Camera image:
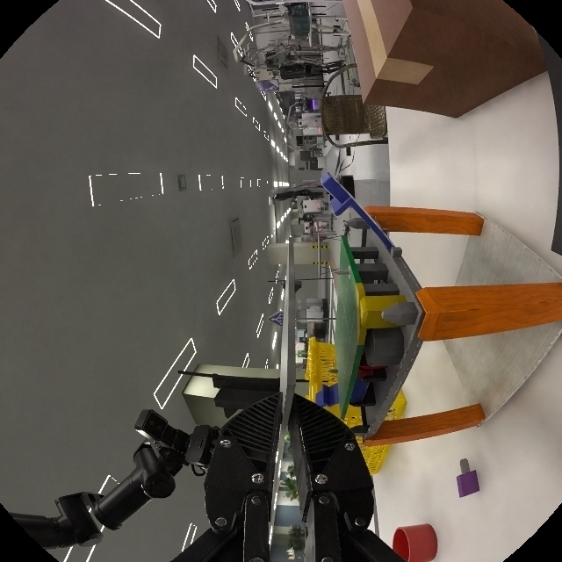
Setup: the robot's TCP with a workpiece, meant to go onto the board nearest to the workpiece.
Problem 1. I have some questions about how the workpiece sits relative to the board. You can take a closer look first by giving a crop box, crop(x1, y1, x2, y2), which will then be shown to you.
crop(130, 190, 480, 540)
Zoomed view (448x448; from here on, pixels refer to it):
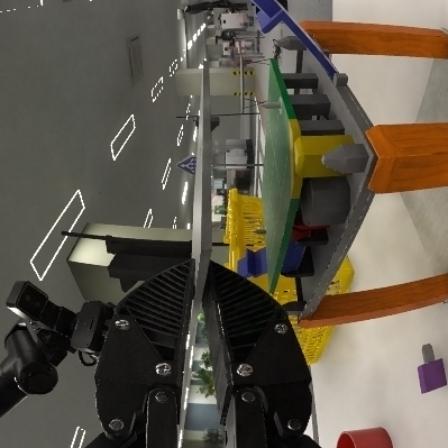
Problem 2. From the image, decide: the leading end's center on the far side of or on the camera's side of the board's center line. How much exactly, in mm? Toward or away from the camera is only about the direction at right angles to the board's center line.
Can't tell exactly from this view: somewhere between 20 mm to the camera's side and 2 mm to the far side. A closer look or another angle would help.
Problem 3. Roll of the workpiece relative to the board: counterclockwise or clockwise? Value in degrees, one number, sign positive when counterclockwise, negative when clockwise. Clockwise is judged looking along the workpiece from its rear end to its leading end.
-5.4
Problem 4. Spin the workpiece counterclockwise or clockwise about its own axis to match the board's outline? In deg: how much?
counterclockwise, 5.4°
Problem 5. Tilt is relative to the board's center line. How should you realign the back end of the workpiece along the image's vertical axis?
Tilt it down
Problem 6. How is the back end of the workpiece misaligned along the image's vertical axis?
Tilted up
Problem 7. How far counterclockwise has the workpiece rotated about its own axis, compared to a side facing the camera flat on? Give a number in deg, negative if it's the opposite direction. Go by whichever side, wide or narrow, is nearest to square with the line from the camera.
34.2
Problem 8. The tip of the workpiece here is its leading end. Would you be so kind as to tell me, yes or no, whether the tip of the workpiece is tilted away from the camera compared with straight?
Yes
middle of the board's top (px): [272, 180]
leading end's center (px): [201, 211]
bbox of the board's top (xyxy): [261, 59, 293, 287]
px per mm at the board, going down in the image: 1.5
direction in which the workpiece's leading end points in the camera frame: [1.00, 0.05, 0.00]
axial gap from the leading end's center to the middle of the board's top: 46 mm
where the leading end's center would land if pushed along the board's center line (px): [274, 210]
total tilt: 7.7°
